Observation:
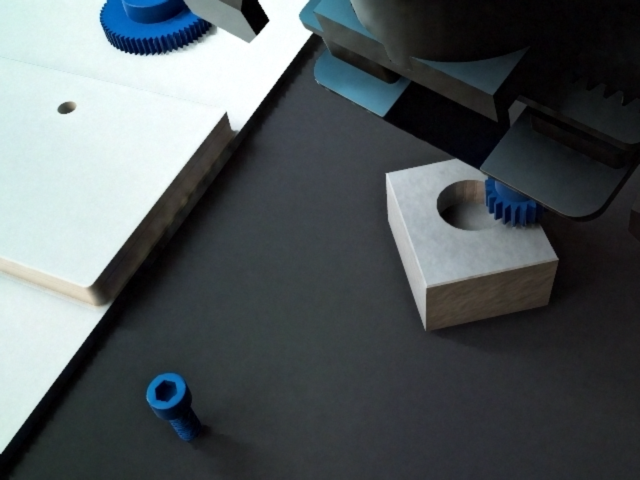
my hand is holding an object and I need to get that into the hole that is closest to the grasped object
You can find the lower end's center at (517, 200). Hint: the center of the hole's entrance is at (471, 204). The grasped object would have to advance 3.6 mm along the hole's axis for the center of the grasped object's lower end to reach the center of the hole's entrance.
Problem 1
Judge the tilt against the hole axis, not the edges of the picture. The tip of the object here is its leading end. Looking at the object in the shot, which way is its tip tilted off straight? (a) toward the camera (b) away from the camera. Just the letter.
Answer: b
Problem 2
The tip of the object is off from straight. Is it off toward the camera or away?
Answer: away
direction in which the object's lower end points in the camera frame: [0.22, 0.51, 0.83]
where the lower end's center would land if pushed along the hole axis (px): (516, 207)
